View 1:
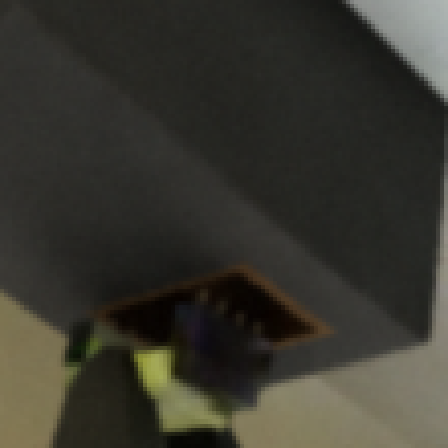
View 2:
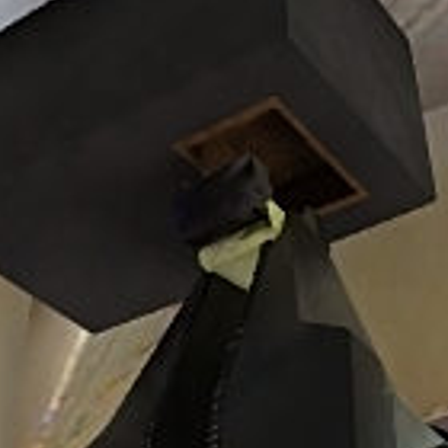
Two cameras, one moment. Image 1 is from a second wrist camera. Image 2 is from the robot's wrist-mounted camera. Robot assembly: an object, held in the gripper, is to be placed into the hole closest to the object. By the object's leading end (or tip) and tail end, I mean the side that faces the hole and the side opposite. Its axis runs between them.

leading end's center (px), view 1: (175, 317)
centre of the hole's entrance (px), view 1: (208, 323)
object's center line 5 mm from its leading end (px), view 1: (165, 365)
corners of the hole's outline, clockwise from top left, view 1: (102, 313), (239, 271), (318, 331), (180, 368)
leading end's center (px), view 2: (248, 195)
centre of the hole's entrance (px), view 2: (274, 171)
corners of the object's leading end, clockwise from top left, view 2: (183, 182), (246, 149), (309, 208), (250, 236)
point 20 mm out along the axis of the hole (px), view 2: (280, 324)
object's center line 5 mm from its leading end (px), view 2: (255, 230)
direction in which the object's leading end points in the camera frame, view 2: [-0.16, -0.75, 0.64]
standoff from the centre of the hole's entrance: 1.4 mm
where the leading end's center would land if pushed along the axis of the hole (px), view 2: (248, 186)
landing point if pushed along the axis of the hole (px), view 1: (178, 305)

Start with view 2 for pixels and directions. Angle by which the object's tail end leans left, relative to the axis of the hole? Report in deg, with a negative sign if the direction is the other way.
-8

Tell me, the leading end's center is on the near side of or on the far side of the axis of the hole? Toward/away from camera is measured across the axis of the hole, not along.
far side

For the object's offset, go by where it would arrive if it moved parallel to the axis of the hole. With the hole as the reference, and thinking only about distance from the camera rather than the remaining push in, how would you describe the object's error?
Further from the camera than the target

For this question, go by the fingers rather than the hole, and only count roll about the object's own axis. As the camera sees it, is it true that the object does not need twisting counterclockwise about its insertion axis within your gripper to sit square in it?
No
